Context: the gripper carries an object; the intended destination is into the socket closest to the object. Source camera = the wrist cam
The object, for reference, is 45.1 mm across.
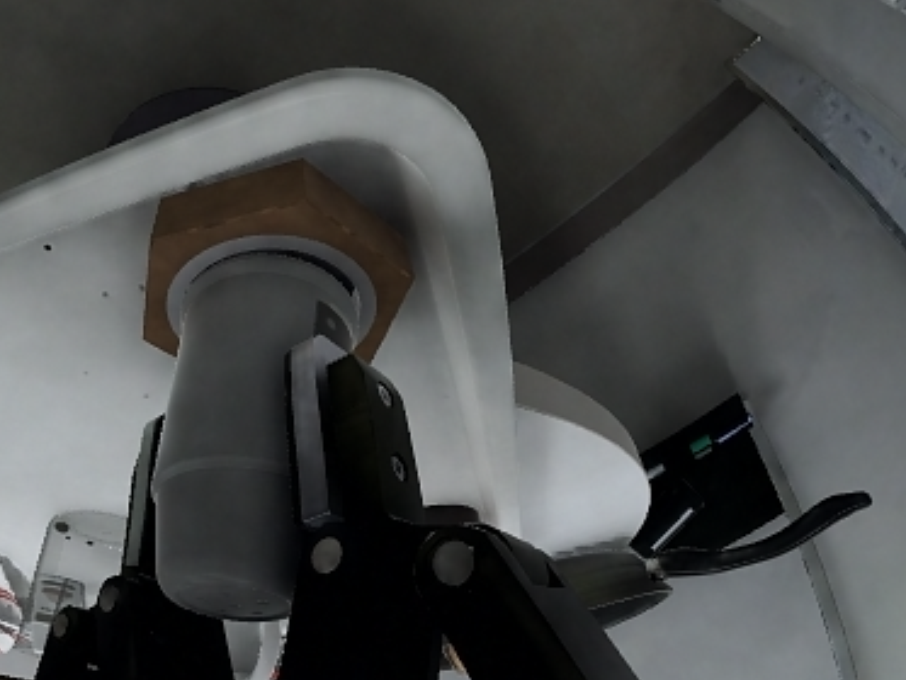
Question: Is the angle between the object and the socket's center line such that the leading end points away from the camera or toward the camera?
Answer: away
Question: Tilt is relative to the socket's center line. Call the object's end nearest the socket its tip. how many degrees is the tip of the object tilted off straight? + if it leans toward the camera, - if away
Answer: -6°
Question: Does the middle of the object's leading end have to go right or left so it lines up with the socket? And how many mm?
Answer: right, 0.6 mm
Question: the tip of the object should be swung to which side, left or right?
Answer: left
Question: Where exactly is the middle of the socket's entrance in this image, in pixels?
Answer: (271, 314)
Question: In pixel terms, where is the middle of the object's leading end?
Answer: (269, 323)
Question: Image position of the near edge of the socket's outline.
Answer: (271, 248)
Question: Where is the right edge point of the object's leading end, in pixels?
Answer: (358, 327)
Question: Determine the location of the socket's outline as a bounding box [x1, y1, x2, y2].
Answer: [182, 248, 360, 367]
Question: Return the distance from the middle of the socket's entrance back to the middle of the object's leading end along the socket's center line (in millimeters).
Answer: 3.7 mm
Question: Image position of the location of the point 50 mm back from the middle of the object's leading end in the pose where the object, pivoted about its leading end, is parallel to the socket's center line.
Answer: (268, 508)
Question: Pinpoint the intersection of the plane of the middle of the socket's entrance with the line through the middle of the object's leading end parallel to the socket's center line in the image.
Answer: (269, 312)
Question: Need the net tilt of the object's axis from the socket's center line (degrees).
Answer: 7 degrees
